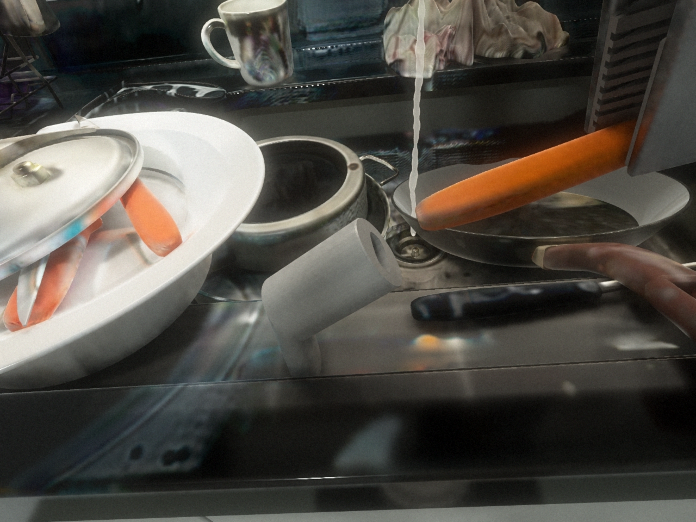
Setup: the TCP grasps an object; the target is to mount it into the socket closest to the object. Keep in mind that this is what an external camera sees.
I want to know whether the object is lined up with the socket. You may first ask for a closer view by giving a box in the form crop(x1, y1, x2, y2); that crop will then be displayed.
crop(330, 110, 630, 410)
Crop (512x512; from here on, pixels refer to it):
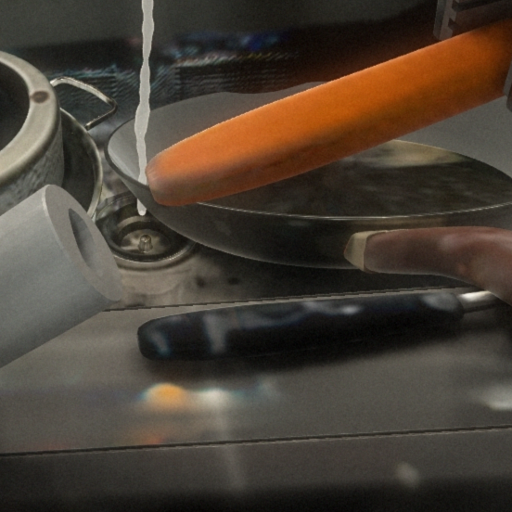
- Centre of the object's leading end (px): (149, 186)
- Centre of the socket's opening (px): (85, 241)
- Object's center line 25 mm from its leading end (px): (264, 143)
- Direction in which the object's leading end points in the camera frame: [-0.93, 0.33, 0.17]
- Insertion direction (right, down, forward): [-0.79, 0.49, 0.37]
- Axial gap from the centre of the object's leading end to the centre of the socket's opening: 17 mm
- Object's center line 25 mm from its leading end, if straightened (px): (256, 119)
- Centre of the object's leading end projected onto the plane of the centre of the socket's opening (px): (82, 228)
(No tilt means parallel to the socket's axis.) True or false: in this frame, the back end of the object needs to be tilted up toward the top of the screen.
True
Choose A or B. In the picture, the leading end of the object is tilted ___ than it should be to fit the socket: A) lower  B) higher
B
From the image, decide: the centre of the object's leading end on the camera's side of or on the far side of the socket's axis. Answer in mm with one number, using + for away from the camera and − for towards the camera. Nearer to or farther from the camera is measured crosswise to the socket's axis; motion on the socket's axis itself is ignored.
4
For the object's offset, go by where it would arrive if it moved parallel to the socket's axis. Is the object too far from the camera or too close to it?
Too far from the camera, by 4 mm.
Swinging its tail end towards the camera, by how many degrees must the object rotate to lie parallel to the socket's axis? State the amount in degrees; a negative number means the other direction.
11
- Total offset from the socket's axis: 5 mm
